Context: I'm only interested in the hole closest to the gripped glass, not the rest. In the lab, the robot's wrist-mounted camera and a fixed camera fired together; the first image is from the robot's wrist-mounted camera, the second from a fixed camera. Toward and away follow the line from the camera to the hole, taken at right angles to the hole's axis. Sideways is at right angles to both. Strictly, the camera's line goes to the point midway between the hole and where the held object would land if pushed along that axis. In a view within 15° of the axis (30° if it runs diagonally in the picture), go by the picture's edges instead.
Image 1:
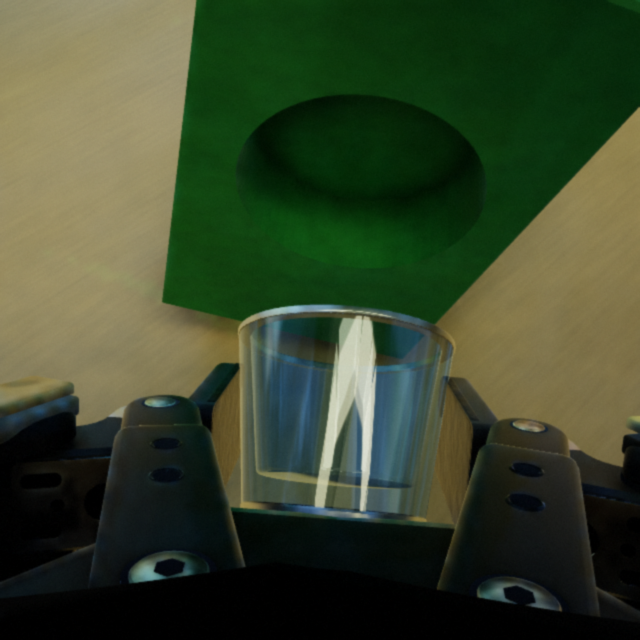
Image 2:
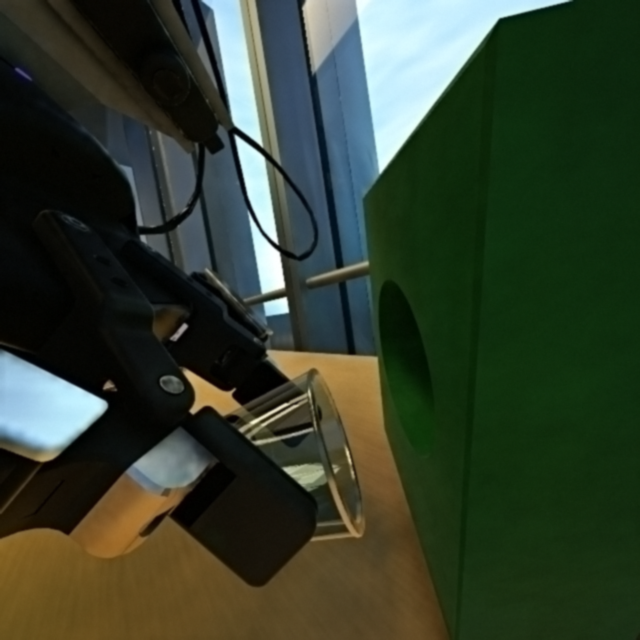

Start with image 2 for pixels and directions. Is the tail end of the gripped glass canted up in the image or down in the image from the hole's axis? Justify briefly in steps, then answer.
Leading end at [337, 437]
20 mm back along its center line: [283, 455]
If it were straight, that would be at [280, 443]
The difference has a component of 13.1 px down in the image
At about 3.27 px/mm, that's 13.1 / 3.27 = 4.0 mm
Its tail end leans asin(4.0 / 20) = 12° that way, so its leading end points up in the image
Answer: Down
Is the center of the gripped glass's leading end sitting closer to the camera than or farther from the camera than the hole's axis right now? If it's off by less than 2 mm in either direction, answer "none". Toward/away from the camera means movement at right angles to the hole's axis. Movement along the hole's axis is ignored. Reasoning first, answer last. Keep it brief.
Image 2: leading end at [337, 437], hole at [397, 361]
Image 1: leading end at [345, 340], hole at [358, 196]
Let g be the gap along the axis, d the offset away from image 2's camera, and s the offset downward in image 2
s ≈ 21.3 mm
In image 2 it looks 24.0 mm out along the axis: 0.98 g + 0.22 d - 0.03 s = 24.0
In image 1 it looks 0.7 mm across the axis (right is positive): -0.91 d + 0.42 s = 0.7
Solving: g = 23.1 mm, d = 9.1 mm
Answer: Farther
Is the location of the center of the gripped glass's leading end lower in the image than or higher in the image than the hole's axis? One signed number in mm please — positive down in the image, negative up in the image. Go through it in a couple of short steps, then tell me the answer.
Leading end at [337, 437], hole at [397, 361]
Gap along the axis ≈ 23.3 mm
Pushed straight in, it lands at [407, 430]
Its miss has a component of 69.5 px down in the image
Scale that way ≈ 3.26 px/mm
Offset = 69.5 / 3.26 = 21.3 mm
Answer: 21.3
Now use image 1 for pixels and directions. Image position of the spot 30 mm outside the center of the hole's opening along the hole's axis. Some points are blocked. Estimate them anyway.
[345, 314]
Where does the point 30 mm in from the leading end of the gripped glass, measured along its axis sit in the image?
[335, 474]
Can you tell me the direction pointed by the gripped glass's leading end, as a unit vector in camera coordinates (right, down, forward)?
[0.09, -0.95, 0.31]
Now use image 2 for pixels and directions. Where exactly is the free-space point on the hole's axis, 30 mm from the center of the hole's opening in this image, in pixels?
[308, 373]
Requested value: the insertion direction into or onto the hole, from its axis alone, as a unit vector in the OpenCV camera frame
[0.99, -0.15, -0.08]
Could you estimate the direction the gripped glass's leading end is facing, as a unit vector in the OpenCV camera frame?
[0.93, -0.35, -0.06]
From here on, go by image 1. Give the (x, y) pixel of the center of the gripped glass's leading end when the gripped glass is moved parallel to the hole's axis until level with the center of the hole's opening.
[354, 259]
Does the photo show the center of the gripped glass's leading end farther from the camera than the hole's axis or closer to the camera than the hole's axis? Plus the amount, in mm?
Farther, 23.2 mm
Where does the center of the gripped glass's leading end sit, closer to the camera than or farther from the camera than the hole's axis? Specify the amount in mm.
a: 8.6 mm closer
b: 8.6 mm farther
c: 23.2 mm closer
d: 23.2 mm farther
d
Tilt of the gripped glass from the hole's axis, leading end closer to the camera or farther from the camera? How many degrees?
Closer, 12°
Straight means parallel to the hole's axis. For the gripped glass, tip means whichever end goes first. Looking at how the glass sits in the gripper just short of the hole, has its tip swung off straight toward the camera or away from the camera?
Its tip has swung 12° toward the camera.
